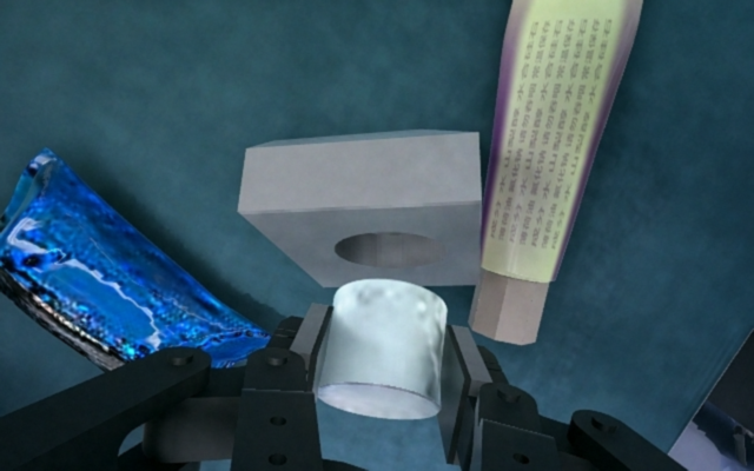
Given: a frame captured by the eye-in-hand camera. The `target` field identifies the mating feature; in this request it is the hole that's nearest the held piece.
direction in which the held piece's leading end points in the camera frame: [0.13, -0.84, 0.53]
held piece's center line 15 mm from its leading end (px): (384, 351)
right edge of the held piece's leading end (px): (447, 311)
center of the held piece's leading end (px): (390, 304)
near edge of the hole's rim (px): (391, 232)
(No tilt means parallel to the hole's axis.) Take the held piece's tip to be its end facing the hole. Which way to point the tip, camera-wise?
Toward the camera.
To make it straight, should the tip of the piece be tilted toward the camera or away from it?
The tip should be tilted 12.6° toward the camera.
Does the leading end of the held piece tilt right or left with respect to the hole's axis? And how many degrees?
5.3° right
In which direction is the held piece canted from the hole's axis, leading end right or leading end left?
right
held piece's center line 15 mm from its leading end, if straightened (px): (389, 354)
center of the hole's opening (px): (390, 251)
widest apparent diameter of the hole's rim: 113 px
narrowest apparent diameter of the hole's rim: 36 px
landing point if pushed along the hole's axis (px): (391, 251)
